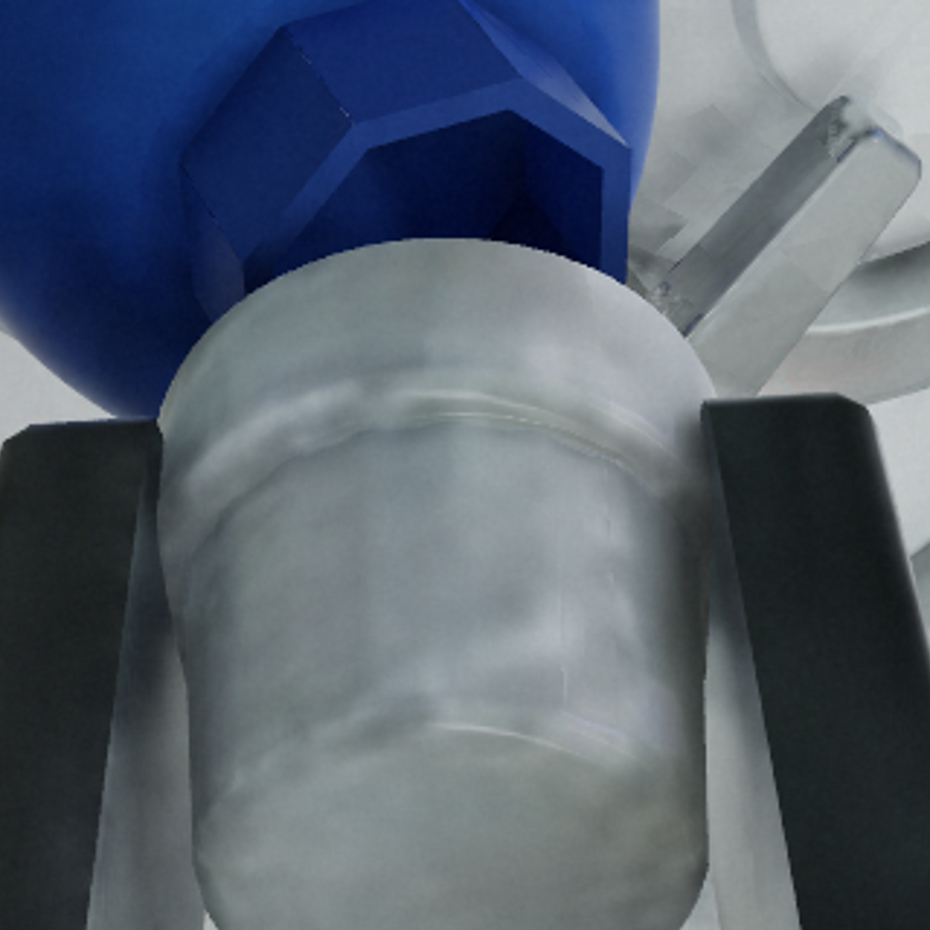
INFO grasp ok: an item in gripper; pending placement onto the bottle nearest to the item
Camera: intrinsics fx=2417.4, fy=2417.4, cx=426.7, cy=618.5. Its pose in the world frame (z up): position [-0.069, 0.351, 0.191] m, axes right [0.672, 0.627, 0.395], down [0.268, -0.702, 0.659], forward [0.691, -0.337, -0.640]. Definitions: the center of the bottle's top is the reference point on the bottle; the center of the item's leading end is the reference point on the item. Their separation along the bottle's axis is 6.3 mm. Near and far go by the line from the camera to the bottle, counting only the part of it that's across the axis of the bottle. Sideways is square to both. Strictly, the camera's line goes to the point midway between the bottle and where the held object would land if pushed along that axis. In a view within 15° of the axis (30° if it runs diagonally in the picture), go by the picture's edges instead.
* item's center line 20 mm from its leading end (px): (453, 815)
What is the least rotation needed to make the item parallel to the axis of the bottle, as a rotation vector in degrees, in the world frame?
[-15, 15, 0]
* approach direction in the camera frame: [-0.39, -0.66, 0.64]
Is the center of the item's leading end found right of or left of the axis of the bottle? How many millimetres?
left, 4.6 mm
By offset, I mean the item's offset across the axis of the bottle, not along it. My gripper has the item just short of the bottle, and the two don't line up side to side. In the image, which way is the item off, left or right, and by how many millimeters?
Left, 4.6 mm
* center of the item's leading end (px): (439, 458)
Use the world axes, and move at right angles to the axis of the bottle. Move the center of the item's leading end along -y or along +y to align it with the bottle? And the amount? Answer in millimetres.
+y, 5.4 mm
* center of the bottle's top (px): (442, 275)
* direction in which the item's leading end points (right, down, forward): [-0.02, -0.73, 0.69]
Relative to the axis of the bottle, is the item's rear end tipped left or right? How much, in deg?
left, 20°
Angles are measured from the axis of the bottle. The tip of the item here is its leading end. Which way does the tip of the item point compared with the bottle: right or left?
Right
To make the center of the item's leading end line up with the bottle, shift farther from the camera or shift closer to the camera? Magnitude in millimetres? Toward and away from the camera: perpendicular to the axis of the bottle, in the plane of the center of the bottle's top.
closer, 3.0 mm
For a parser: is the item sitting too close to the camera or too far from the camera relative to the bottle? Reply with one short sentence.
It is too far from the camera.
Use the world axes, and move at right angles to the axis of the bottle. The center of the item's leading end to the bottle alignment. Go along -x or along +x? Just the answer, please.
-x
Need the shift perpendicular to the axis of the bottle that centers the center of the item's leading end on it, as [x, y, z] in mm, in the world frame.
[-1.1, 5.4, 0.0]
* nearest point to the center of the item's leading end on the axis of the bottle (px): (501, 359)
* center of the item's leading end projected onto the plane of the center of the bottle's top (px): (384, 373)
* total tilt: 22°
